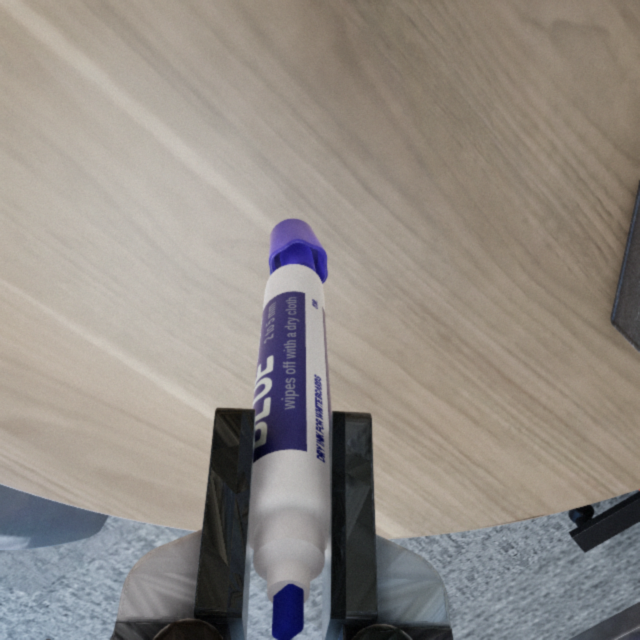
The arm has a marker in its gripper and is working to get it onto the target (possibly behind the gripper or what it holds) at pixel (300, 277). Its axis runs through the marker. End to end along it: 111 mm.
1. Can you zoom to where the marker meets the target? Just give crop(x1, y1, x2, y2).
crop(220, 230, 350, 360)
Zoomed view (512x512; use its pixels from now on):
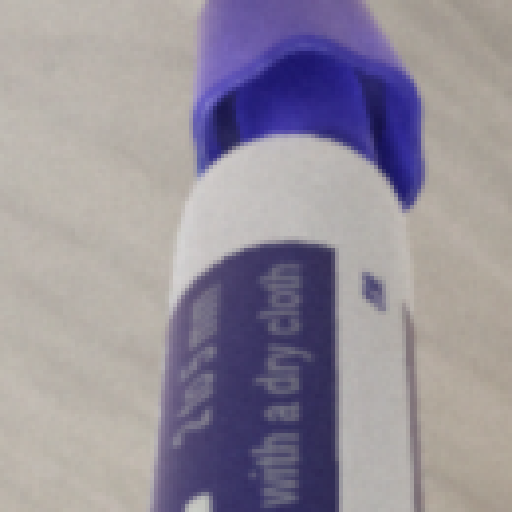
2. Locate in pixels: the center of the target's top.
(318, 185)
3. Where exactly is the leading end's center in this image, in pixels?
(293, 234)
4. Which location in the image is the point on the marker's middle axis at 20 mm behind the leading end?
(290, 370)
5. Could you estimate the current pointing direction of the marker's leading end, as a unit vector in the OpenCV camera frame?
[-0.02, -0.51, 0.86]
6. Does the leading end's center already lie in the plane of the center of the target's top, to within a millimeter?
No
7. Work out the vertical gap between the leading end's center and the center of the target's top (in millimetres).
7
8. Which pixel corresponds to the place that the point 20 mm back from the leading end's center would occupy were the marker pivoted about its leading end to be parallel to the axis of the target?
(320, 371)
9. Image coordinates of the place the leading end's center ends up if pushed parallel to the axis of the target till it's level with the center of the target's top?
(284, 190)
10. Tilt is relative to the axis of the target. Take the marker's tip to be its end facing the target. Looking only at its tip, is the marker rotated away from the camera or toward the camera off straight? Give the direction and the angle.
Away from the camera, 1.6°
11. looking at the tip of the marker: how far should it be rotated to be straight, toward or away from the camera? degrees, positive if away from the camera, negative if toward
-1.6°
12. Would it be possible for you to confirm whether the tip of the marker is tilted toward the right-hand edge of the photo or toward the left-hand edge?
It is tilted toward the right-hand edge.
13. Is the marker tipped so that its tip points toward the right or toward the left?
Its tip points toward the right.
